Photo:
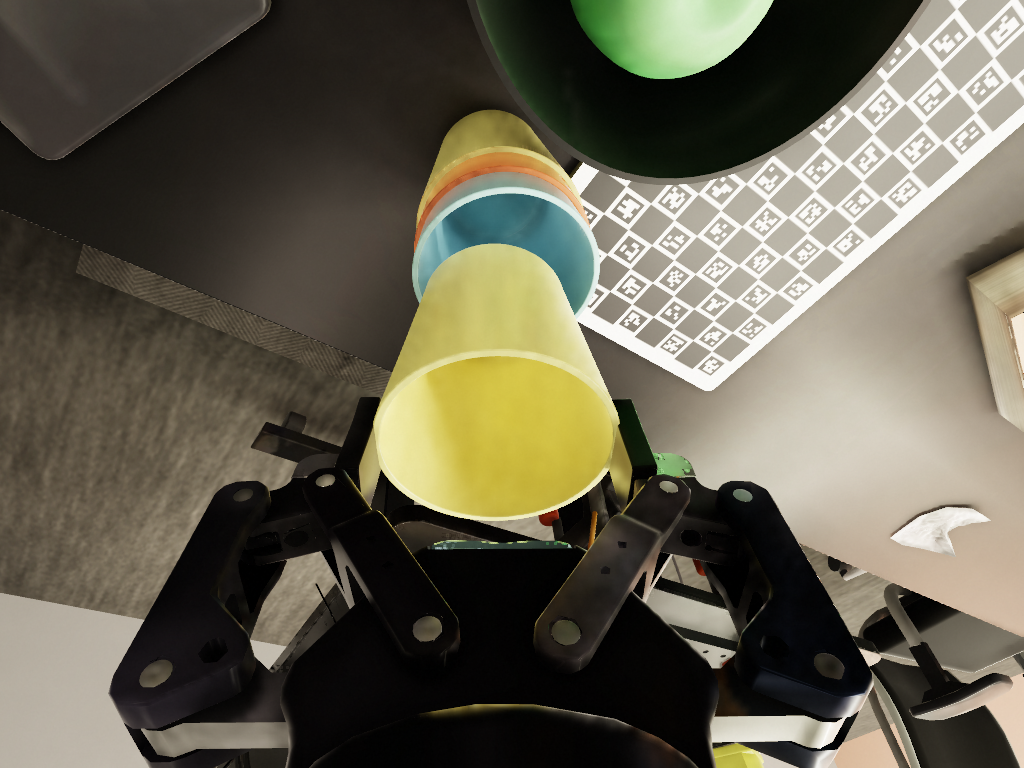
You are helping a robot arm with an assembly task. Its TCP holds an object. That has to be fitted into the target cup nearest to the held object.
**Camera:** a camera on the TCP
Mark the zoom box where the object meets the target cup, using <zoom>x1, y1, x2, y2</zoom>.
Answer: <zoom>310, 180, 740, 610</zoom>
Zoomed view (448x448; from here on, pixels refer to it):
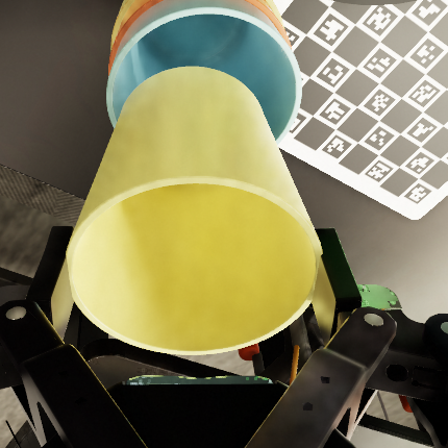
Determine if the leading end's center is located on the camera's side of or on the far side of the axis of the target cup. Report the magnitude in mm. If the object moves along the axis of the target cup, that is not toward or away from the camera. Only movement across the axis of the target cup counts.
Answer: 8.0 mm to the far side
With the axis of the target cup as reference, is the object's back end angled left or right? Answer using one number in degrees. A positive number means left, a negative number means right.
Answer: 3
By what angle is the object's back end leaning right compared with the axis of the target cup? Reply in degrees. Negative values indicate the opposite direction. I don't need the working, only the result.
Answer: -3
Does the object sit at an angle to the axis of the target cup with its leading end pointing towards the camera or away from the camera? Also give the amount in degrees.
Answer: 1 deg away
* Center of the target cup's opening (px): (205,101)
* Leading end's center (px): (192,129)
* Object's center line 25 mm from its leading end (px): (192,167)
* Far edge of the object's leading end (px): (199,185)
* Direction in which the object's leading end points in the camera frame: [-0.03, -0.66, 0.75]
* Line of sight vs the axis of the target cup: 32 deg
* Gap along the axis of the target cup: 6.6 mm
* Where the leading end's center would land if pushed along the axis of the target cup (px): (190,120)
